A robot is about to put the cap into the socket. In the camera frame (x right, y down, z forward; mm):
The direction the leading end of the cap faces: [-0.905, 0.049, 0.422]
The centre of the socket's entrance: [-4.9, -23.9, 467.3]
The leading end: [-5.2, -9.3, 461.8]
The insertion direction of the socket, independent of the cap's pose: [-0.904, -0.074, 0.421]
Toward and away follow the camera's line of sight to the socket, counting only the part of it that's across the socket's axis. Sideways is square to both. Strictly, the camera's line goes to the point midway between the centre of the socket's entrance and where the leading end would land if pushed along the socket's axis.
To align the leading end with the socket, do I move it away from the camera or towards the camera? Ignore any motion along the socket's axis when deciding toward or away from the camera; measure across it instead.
Away
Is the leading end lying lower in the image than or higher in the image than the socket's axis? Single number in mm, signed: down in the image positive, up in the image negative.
14.4
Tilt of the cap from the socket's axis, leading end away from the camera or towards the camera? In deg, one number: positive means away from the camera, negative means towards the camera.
0
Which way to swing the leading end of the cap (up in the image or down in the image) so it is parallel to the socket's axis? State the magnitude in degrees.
Up, 7°
